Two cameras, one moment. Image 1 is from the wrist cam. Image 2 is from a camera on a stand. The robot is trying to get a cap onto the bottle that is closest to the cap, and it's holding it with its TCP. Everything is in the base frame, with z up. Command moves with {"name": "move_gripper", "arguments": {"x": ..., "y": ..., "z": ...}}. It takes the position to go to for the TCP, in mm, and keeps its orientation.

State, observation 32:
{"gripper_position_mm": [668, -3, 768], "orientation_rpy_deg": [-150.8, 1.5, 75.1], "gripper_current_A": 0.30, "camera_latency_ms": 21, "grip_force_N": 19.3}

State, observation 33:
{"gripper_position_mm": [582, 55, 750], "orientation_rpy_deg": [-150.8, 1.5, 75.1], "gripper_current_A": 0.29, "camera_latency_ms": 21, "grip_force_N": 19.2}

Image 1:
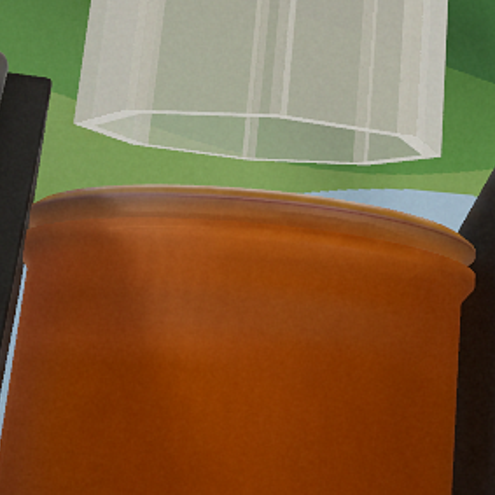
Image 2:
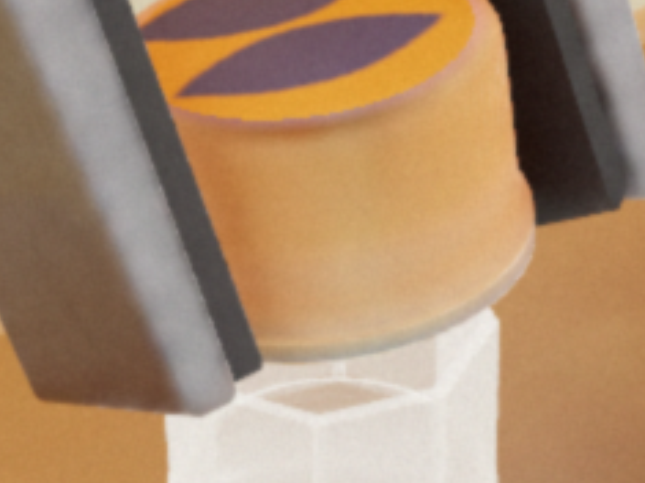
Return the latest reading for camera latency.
21 ms
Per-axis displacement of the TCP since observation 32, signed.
[-86, 58, -18]
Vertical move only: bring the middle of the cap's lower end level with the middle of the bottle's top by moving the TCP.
{"name": "move_gripper", "arguments": {"x": 582, "y": 55, "z": 743}}
